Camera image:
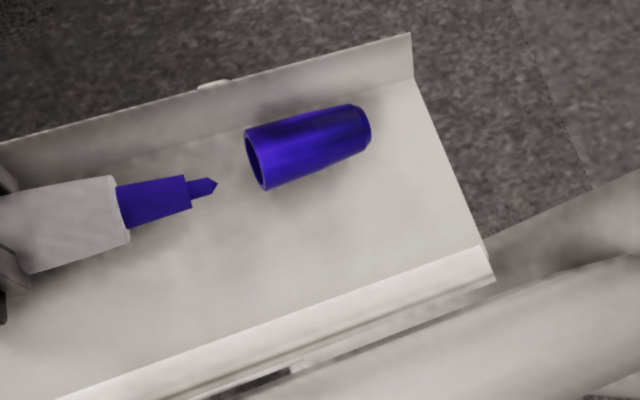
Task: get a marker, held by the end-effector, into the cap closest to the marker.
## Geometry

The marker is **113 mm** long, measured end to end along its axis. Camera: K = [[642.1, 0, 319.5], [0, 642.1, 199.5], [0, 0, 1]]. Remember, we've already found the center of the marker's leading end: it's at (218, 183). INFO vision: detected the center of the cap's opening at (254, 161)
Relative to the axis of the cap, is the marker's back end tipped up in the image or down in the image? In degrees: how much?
4 degrees up

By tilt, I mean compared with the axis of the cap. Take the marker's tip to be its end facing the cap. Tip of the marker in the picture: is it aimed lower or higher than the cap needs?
lower

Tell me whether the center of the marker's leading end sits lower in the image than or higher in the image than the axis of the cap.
Lower

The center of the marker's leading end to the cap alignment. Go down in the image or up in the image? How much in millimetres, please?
2.2 mm up

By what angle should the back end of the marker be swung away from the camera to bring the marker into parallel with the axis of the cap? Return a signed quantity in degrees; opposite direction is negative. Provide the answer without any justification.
-2

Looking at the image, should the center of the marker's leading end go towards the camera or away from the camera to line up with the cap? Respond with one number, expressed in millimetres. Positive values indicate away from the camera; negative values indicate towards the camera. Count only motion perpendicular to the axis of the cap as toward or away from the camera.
0.9
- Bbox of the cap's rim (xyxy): [245, 137, 263, 184]
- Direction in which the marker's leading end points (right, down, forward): [0.95, -0.26, 0.20]
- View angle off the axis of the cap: 81 degrees
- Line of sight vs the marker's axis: 87 degrees
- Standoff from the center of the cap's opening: 9.7 mm
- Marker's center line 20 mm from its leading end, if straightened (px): (132, 212)
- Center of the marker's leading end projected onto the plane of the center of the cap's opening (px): (257, 170)
